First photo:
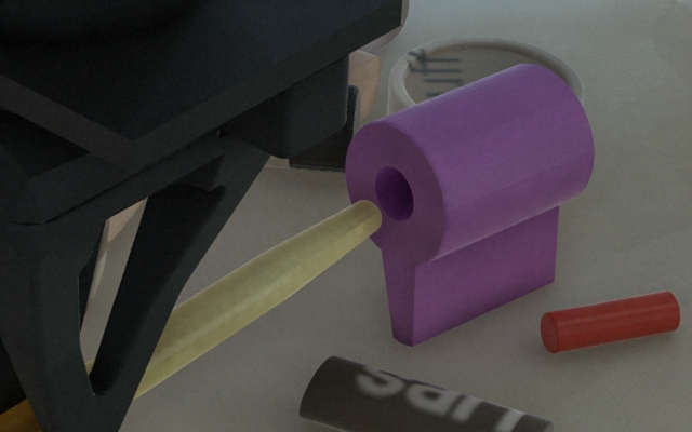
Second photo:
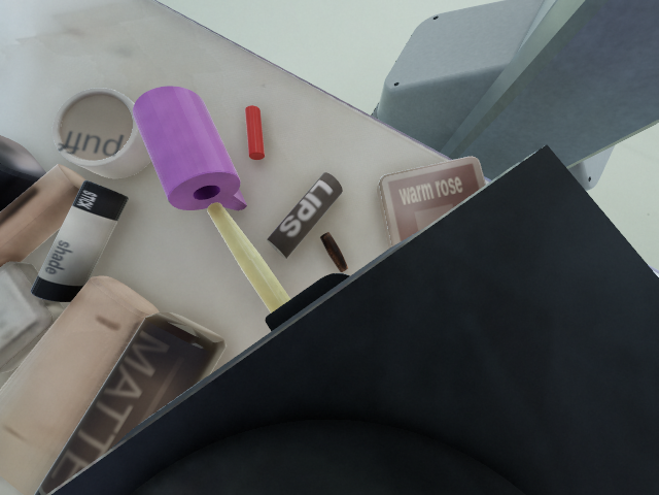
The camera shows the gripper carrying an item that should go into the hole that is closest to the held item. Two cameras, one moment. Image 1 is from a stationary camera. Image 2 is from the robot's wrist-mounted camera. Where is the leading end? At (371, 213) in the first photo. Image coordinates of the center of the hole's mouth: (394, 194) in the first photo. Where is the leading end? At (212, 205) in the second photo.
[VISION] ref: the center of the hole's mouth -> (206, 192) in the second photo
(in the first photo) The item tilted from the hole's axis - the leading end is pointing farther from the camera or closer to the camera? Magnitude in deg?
Farther, 6.4 degrees
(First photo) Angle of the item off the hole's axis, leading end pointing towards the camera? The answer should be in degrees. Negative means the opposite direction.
-6.4
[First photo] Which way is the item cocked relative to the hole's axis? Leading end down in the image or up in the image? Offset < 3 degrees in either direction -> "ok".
Up
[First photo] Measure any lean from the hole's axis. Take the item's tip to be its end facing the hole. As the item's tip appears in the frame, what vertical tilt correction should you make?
Tip tilted down
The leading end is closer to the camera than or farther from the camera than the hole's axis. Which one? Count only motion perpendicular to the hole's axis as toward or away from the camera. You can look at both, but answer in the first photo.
Farther
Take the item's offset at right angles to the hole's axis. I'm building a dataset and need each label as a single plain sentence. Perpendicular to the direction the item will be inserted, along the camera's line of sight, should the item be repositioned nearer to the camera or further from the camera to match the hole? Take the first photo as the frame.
It should be repositioned nearer to the camera.
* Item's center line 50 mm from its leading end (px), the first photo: (216, 317)
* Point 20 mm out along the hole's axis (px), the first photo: (322, 224)
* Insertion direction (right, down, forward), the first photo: [0.75, -0.31, 0.58]
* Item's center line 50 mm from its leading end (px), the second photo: (274, 293)
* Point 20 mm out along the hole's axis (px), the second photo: (223, 231)
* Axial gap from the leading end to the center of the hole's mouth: 5.5 mm
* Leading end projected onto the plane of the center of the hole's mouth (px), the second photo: (208, 195)
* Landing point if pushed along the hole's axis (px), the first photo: (390, 205)
